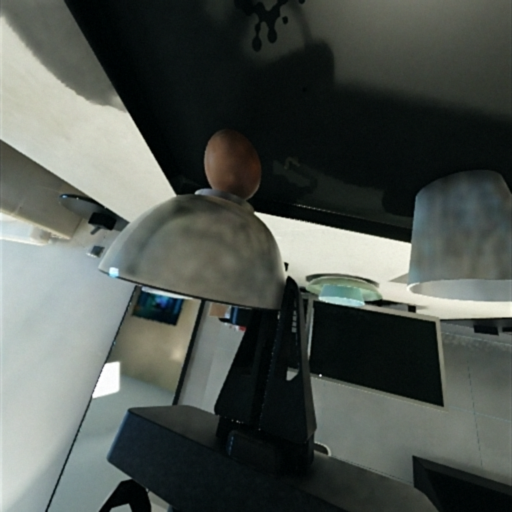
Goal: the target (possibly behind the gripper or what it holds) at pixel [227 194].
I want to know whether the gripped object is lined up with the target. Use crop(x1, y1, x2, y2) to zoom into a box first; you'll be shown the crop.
crop(160, 180, 290, 310)
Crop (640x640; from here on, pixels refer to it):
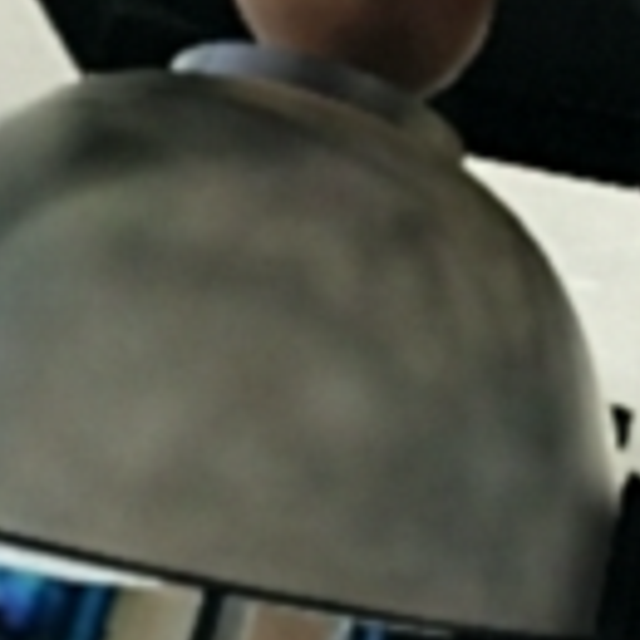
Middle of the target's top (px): (334,69)
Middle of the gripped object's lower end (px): (322,124)
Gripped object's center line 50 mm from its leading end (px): (234,443)
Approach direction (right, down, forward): [0.19, -0.93, 0.31]
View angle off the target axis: 57°
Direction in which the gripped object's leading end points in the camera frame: [0.23, -0.96, 0.15]
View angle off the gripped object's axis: 69°
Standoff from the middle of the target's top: 9.8 mm
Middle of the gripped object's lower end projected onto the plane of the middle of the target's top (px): (338,71)
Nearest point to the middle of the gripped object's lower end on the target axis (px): (318,122)
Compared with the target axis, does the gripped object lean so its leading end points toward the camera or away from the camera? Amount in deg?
Toward, 9°
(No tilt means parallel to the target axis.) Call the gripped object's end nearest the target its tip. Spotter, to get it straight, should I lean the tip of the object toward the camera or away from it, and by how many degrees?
Away from the camera, 9°
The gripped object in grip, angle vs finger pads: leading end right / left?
Right
